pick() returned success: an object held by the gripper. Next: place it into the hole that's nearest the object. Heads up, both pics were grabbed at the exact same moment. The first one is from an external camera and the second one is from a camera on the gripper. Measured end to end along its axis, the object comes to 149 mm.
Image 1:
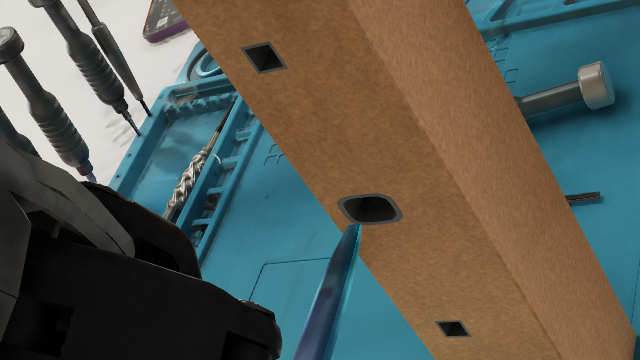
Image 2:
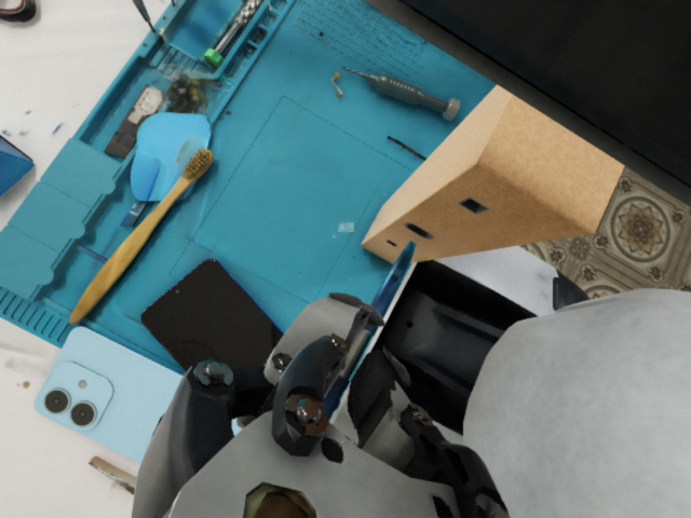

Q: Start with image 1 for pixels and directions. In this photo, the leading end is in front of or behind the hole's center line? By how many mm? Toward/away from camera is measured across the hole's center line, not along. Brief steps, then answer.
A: Image 1: leading end at (355, 225), hole at (369, 209)
Image 2: leading end at (413, 242), hole at (418, 231)
Let g be the gap along the axis, d the offset away from image 1's camera, and s the offset to the right in image 1
s ≈ -2.0 mm
In image 1 it looks 4.7 mm out along the axis: 0.81 g + 0.59 d = 4.7
In image 2 it looks 0.3 mm across the axis (right is positive): -0.8 d + 0.6 s = 0.3
Solving: g = 7.2 mm, d = -1.9 mm
Answer: 1.9 mm in front

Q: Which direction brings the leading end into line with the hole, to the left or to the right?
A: Right

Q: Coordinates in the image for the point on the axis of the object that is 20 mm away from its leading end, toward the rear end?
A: (332, 296)

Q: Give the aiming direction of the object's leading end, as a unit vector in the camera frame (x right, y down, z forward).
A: [0.28, -0.76, 0.58]

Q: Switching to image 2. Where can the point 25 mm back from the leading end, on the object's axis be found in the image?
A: (389, 287)

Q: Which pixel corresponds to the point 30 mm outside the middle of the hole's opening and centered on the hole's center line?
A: (390, 283)

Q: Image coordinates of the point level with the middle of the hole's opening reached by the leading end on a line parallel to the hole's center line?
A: (420, 229)

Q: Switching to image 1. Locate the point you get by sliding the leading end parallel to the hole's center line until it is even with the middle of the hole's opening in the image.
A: (363, 202)

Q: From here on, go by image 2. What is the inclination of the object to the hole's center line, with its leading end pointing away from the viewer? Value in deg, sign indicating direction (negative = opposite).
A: -1
